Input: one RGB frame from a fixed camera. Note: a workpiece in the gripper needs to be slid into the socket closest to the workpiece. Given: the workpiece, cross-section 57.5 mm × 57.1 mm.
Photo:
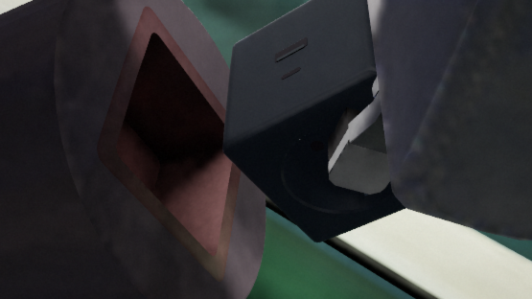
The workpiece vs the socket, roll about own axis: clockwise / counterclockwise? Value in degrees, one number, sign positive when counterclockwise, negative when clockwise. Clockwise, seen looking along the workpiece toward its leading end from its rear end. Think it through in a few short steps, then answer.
Across its leading end, its midline runs from [223, 97] to [310, 189]
Matched to the socket, that would run from [223, 97] to [310, 189]
So it's rolled about 0°
Final answer: 0

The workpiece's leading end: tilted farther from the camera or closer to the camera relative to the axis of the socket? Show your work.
Leading end at [270, 146]
30 mm back along its center line: [342, 111]
If it were straight, that would be at [347, 124]
The difference has a component of 0.7 px closer to the camera
At about 0.82 px/mm, that's 0.7 / 0.82 = 0.9 mm
Its rear end leans asin(0.9 / 30) = 2° that way, so its leading end points farther from the camera
Final answer: Farther

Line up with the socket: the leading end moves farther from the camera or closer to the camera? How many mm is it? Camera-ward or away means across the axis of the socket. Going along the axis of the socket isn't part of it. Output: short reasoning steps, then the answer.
Leading end at [270, 146], socket at [184, 144]
Gap along the axis ≈ 21.3 mm
Pushed straight in, it lands at [219, 160]
Its miss has a component of 28.7 px farther from the camera
Scale that way ≈ 1.33 px/mm
Offset = 28.7 / 1.33 = 21.6 mm
Final answer: 21.6 mm closer

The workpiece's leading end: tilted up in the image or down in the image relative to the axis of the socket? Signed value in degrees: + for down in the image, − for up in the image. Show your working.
Leading end at [270, 146]
30 mm back along its center line: [342, 111]
If it were straight, that would be at [347, 124]
The difference has a component of 14.0 px up in the image
At about 2.93 px/mm, that's 14.0 / 2.93 = 4.8 mm
Its rear end leans asin(4.8 / 30) = 9° that way, so its leading end points down in the image
Final answer: +9

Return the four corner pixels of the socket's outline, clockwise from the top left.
[152, 27], [236, 139], [215, 259], [113, 151]

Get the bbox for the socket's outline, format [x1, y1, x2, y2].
[113, 27, 236, 259]
